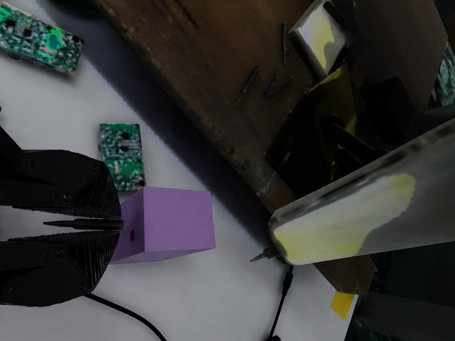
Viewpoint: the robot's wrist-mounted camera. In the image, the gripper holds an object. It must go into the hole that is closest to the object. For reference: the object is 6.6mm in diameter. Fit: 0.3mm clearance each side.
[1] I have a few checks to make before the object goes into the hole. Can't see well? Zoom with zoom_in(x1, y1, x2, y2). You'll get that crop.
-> zoom_in(60, 190, 160, 290)
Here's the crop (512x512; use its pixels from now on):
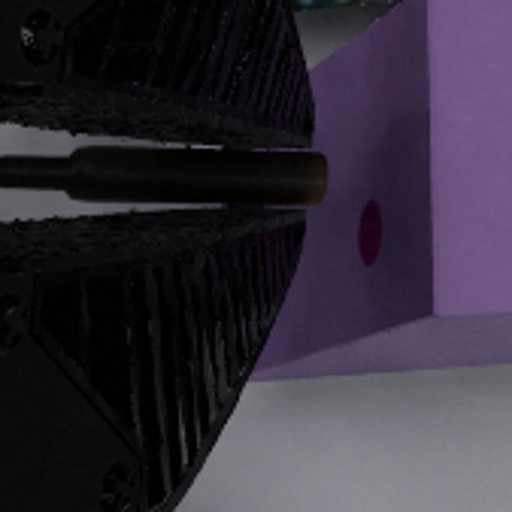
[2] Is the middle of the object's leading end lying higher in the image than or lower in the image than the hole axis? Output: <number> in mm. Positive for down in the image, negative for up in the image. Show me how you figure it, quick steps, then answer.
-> Leading end at x=320, y=178, hole at x=370, y=232
Gap along the axis ≈ 5.6 mm
Pushed straight in, it lands at x=363, y=178
Its miss has a component of 54.2 px up in the image
Scale that way ≈ 7.95 px/mm
Offset = 54.2 / 7.95 = 6.8 mm
Answer: -6.8
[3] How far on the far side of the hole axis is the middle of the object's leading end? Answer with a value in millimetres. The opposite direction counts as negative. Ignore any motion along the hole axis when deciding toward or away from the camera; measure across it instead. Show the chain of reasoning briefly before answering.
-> Leading end at x=320, y=178, hole at x=370, y=232
Gap along the axis ≈ 5.6 mm
Pushed straight in, it lands at x=363, y=178
Its miss has a component of 9.8 px away from the camera
Scale that way ≈ 2.75 px/mm
Offset = 9.8 / 2.75 = 3.6 mm
Answer: 3.6
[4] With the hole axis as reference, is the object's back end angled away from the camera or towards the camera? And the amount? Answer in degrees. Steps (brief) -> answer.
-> Leading end at x=320, y=178
30 mm back along its center line: x=61, y=173
If it were straight, that would be at x=60, y=177
The difference has a component of 0.2 px away from the camera
At about 1.72 px/mm, that's 0.2 / 1.72 = 0.1 mm
Its back end leans asin(0.1 / 30) = 0° that way
Answer: 0 degrees
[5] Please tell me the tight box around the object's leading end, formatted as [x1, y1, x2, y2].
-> [311, 152, 328, 205]
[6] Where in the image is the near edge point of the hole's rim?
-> x=380, y=233
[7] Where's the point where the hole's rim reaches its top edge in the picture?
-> x=371, y=203
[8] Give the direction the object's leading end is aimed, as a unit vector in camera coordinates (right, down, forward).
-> [0.80, 0.13, 0.58]
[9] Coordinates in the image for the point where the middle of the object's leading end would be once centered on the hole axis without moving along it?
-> x=326, y=233
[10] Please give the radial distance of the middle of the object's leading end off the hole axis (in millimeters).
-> 7.7 mm
